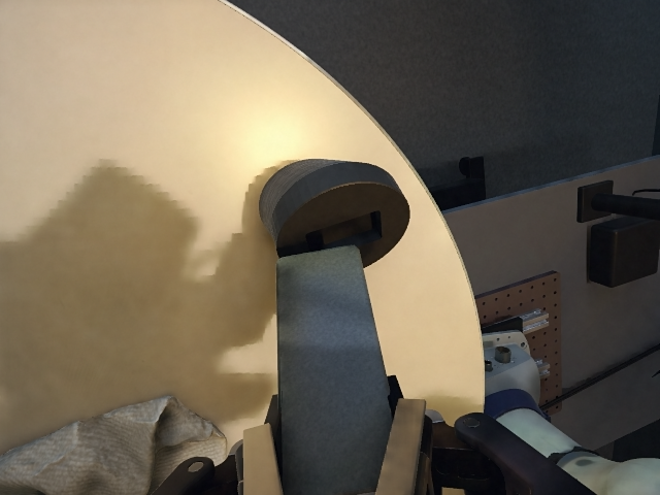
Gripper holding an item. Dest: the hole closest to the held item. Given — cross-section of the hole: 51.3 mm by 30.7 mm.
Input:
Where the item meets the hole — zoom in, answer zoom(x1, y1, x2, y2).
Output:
zoom(200, 105, 590, 495)
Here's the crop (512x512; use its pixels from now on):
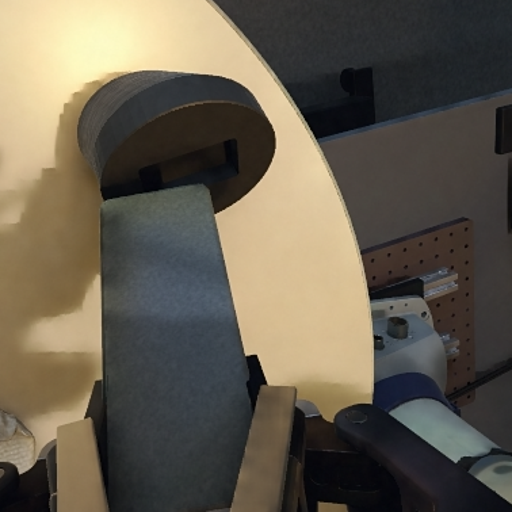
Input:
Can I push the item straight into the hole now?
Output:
Not yet. Tilt the item's tail end 9 deg right and 7 deg farther from the camera, pivoting on its leading end. Shift the item 21.6 mm right and 11.2 mm farther from the camera. Then guide it straight in.
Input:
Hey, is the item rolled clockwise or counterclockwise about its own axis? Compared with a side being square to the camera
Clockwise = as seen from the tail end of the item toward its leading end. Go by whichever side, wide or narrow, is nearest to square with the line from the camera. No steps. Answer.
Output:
counterclockwise
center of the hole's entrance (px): (190, 172)
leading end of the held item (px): (158, 209)
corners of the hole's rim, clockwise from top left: (137, 169), (236, 137), (239, 175), (148, 204)
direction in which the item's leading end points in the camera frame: [-0.11, -0.72, 0.69]
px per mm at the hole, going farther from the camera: 1.2
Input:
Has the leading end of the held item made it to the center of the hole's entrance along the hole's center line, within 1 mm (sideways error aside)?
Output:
no
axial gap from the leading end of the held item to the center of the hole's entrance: 22.4 mm
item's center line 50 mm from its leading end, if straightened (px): (190, 304)
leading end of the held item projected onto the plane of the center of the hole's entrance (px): (146, 174)
